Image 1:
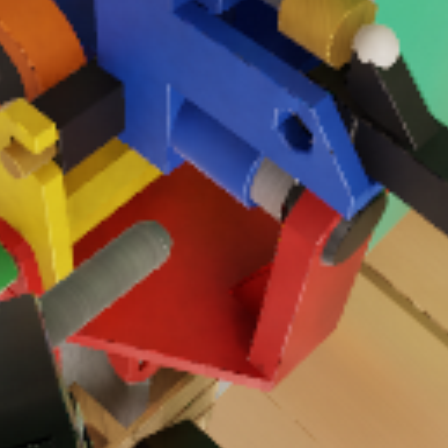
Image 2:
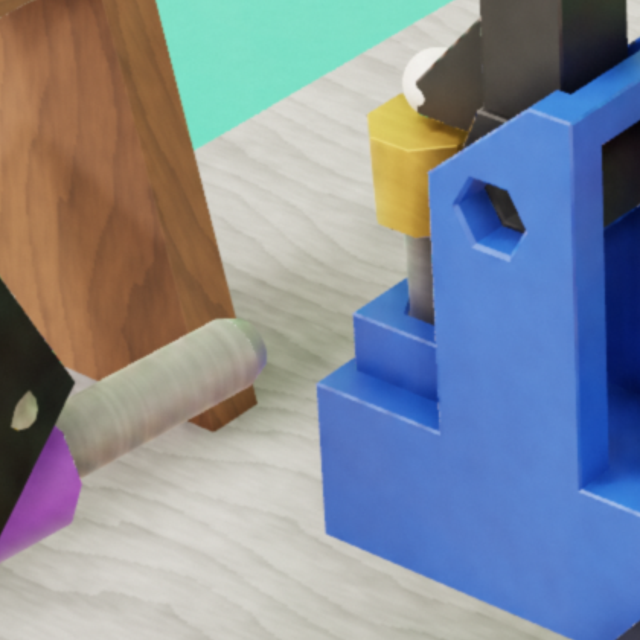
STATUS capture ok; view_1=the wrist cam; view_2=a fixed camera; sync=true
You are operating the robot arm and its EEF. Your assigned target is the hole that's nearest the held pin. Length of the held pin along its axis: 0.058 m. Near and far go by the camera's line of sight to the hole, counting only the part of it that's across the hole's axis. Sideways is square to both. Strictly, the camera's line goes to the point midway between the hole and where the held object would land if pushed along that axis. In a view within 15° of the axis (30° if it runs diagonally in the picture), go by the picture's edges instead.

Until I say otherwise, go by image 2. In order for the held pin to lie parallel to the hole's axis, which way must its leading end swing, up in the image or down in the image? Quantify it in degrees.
4.2° up

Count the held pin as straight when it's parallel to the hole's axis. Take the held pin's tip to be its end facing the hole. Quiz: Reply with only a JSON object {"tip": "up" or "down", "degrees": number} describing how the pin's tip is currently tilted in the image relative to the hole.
{"tip": "down", "degrees": 4.2}

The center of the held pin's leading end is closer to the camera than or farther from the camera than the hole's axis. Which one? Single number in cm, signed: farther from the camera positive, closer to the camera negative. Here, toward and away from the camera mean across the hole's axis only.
0.15

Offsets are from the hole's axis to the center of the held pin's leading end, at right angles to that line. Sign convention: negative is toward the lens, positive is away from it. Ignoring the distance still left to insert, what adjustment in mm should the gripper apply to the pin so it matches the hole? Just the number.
-1.5

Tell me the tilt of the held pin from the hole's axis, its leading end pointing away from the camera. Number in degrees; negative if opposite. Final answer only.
-2.1

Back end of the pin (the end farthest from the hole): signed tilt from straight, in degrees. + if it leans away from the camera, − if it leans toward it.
2.1°
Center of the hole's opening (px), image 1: (293, 132)
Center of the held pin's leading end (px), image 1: (159, 235)
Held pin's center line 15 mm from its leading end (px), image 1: (95, 284)
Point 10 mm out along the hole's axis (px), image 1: (258, 159)
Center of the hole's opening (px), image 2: (490, 218)
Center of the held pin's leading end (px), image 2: (247, 344)
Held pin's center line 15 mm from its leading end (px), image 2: (144, 400)
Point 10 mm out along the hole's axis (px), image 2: (433, 256)
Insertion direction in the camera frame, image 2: [0.59, -0.40, 0.70]
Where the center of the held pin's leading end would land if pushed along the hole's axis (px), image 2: (466, 199)
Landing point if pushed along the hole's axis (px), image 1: (300, 124)

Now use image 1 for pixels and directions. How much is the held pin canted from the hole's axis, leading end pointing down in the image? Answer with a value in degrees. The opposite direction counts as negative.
0.4
